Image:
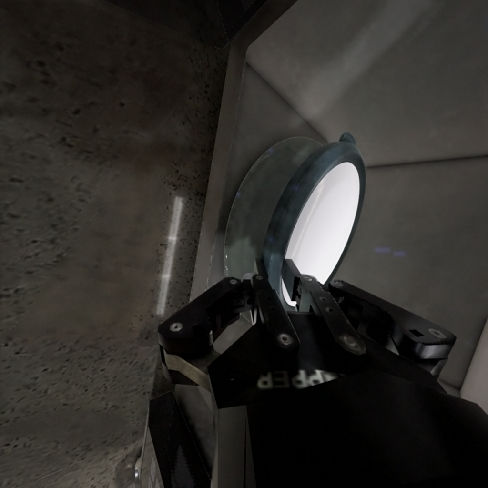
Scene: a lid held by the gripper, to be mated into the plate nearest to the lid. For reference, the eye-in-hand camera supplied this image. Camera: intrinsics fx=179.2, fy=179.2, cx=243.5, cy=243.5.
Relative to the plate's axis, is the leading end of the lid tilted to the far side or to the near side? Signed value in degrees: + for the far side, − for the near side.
-6
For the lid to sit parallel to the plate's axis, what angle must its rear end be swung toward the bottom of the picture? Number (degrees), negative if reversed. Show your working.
Leading end at [317, 234]
10 mm back along its center line: [324, 237]
If it were straight, that would be at [324, 236]
The difference has a component of 1.0 px toward the bottom of the picture
At about 0.79 px/mm, that's 1.0 / 0.79 = 1.3 mm
Its rear end leans asin(1.3 / 10) = 7° that way, so its leading end points toward the top of the picture
So: -7
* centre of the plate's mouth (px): [301, 239]
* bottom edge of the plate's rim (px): [282, 317]
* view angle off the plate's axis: 59 deg
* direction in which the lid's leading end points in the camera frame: [-0.68, -0.34, 0.65]
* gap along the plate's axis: 26.9 mm
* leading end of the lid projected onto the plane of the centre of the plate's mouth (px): [299, 231]
